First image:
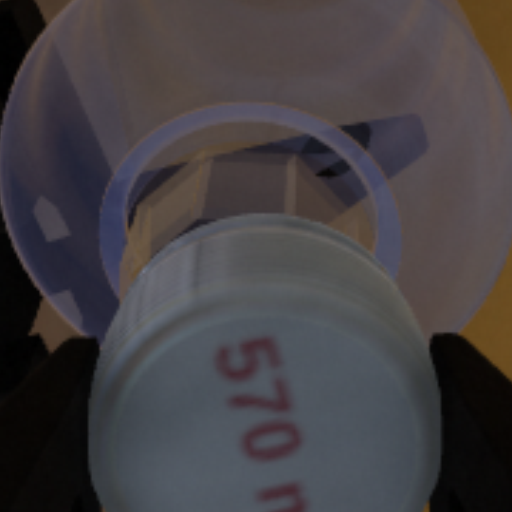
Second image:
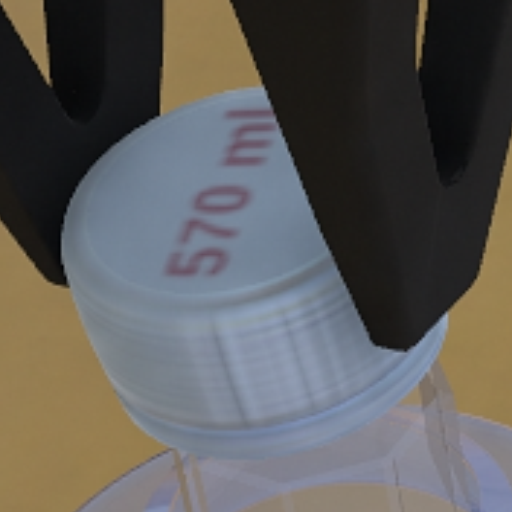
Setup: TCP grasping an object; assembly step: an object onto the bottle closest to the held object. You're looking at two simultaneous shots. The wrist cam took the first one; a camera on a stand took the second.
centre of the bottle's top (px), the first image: (239, 317)
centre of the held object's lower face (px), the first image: (263, 353)
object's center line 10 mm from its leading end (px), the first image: (264, 403)
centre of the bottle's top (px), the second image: (305, 394)
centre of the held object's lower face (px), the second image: (282, 342)
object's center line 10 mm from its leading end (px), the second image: (256, 262)
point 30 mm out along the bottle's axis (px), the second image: (257, 132)
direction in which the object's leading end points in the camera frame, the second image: [0.19, 0.73, 0.66]
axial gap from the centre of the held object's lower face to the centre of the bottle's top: 4.2 mm
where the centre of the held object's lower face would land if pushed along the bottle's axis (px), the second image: (288, 377)
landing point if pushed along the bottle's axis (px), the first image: (265, 331)
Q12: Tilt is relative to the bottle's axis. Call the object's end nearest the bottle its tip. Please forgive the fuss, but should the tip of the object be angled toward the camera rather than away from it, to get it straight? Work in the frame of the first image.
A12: Yes
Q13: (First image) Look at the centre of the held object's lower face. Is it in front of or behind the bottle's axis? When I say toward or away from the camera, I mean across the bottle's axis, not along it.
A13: behind
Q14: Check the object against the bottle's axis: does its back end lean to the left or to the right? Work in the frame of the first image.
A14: right
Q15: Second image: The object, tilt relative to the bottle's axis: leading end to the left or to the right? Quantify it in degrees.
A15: 6° right
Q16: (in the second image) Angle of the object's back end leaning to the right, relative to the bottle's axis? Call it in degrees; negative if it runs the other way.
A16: -6
